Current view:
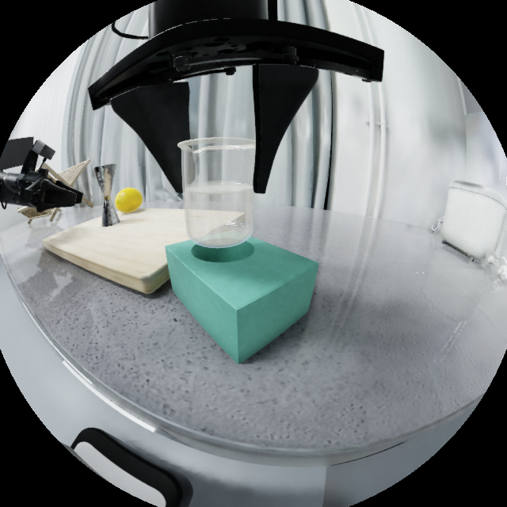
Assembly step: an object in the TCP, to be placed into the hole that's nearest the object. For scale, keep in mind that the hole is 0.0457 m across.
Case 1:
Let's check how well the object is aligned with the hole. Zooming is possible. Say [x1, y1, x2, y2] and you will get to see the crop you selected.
[100, 80, 320, 300]
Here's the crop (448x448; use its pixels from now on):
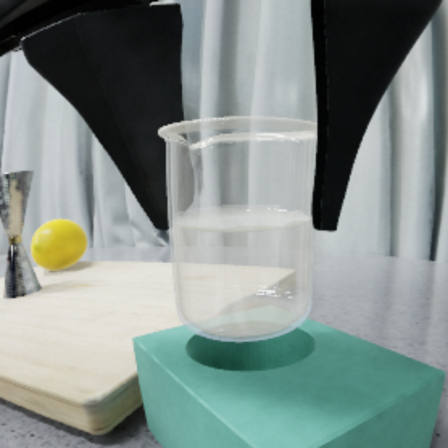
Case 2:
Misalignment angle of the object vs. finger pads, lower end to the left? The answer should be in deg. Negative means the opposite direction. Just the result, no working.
1
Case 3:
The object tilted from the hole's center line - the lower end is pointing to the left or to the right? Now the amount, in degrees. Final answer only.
Right, 1°
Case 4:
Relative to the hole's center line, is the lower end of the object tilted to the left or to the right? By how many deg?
Right, 1°
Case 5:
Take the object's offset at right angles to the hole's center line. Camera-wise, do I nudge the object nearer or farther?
farther
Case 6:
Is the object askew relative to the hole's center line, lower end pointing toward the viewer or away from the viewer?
Away
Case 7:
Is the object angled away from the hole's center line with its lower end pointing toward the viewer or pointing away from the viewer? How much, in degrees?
Away, 5°
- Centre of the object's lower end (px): [244, 317]
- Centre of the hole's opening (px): [250, 342]
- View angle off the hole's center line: 68°
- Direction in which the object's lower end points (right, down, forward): [-0.04, 0.88, 0.47]
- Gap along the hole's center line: 1.1 cm
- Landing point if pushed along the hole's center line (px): [245, 347]
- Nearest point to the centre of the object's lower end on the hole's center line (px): [249, 313]
